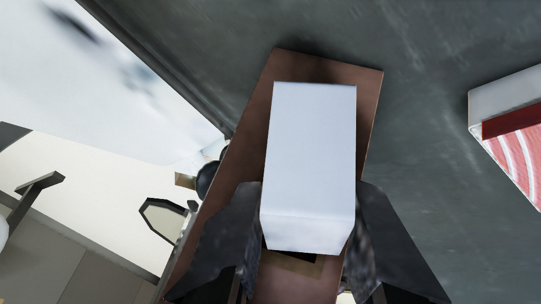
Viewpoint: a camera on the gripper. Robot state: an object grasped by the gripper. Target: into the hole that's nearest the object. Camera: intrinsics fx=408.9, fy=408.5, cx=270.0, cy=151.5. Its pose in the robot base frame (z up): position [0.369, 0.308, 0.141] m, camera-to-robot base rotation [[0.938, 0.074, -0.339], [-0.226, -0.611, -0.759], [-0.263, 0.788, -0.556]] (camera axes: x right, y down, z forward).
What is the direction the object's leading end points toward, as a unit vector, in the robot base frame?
[-0.23, -0.96, -0.18]

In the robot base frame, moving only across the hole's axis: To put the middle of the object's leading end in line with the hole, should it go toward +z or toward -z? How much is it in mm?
-z, 1.2 mm

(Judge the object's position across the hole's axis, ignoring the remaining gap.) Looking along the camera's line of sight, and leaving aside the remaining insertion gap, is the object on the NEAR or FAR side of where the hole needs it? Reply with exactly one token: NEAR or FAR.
NEAR

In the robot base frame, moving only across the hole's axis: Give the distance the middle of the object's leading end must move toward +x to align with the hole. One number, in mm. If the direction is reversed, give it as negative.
-3.5

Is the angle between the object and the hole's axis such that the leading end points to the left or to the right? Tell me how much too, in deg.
Right, 2.1°

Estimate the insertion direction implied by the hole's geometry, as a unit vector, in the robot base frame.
[-0.25, -0.97, 0.00]

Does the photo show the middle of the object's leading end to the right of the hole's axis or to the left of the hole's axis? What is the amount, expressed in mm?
Right, 3.6 mm

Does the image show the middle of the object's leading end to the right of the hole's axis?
Yes

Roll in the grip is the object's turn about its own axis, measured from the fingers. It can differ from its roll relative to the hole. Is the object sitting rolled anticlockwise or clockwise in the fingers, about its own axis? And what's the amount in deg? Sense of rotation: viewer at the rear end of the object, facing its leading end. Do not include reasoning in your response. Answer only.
Clockwise, 2.7°

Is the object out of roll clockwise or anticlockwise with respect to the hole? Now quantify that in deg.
Anticlockwise, 11.4°

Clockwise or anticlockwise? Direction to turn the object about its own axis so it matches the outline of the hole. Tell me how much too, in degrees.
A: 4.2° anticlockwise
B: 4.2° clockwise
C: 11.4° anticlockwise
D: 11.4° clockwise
D

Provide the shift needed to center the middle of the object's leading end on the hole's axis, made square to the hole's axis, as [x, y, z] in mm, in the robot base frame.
[-3.5, 0.9, -1.2]

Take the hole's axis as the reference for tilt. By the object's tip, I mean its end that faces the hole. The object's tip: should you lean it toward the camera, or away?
toward

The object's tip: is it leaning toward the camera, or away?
away
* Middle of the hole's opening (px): (295, 198)
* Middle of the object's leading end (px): (306, 194)
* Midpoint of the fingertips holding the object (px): (307, 186)
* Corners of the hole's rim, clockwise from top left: (277, 143), (341, 160), (316, 264), (241, 241)
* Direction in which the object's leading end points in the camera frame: [0.05, 0.43, 0.90]
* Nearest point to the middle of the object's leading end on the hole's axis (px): (296, 188)
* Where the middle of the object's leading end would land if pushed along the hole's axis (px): (304, 203)
